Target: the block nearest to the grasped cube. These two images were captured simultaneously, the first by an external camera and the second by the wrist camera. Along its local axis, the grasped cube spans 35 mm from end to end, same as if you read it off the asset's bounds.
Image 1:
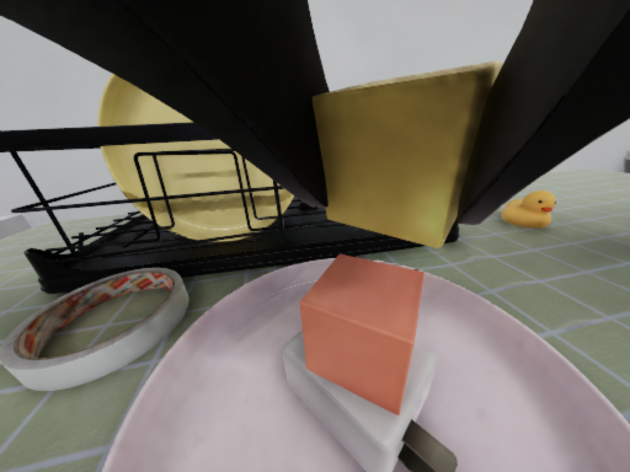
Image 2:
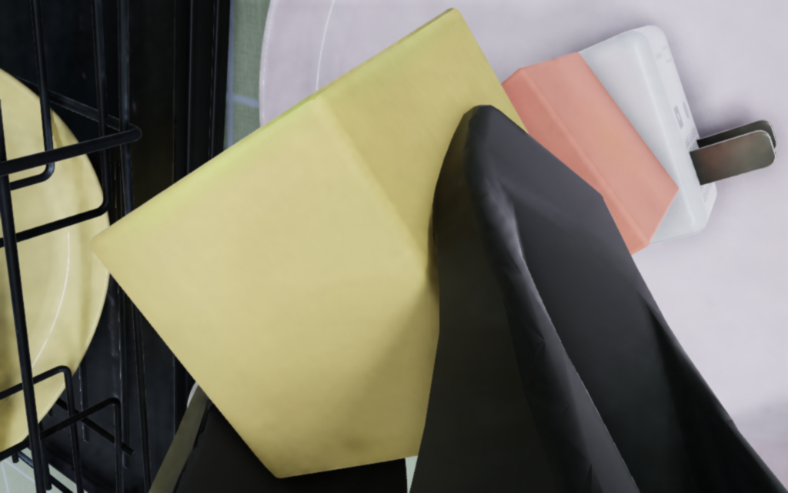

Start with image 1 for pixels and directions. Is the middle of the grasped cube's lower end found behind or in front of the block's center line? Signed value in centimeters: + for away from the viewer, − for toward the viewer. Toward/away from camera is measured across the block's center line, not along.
0.94
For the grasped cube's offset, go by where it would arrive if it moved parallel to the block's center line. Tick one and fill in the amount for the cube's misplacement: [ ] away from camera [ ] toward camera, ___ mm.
Away from camera, 9.4 mm
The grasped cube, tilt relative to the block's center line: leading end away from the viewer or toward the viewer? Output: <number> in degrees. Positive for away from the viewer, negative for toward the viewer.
11
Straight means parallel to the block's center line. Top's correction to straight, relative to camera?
11° away from the camera.
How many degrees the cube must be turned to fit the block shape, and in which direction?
11° counterclockwise
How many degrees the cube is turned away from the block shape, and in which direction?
11° clockwise
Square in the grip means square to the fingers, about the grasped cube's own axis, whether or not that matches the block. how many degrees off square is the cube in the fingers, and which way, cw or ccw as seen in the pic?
11° cw
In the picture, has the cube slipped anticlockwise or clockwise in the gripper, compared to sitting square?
clockwise
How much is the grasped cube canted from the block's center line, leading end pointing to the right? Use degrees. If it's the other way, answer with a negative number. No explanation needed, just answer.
3
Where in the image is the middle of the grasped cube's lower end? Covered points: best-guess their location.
(397, 206)
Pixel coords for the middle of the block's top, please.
(366, 285)
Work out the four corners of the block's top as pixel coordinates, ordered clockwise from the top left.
(339, 252), (425, 270), (415, 343), (297, 301)
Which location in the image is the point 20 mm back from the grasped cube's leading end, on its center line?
(402, 142)
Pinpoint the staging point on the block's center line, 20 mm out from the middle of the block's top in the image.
(369, 234)
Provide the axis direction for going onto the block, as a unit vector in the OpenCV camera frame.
[0.05, 0.90, 0.43]
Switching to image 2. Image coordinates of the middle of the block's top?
(502, 212)
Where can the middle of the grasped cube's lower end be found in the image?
(418, 181)
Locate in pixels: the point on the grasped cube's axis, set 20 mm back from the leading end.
(355, 254)
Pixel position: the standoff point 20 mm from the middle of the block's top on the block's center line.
(453, 251)
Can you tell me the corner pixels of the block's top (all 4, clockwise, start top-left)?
(379, 186), (520, 65), (652, 245), (486, 336)
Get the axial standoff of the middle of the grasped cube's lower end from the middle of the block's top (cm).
2.65
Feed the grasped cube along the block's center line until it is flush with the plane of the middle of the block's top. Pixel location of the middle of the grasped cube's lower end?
(491, 143)
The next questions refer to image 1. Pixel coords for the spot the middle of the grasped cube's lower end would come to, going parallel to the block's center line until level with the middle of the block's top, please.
(390, 273)
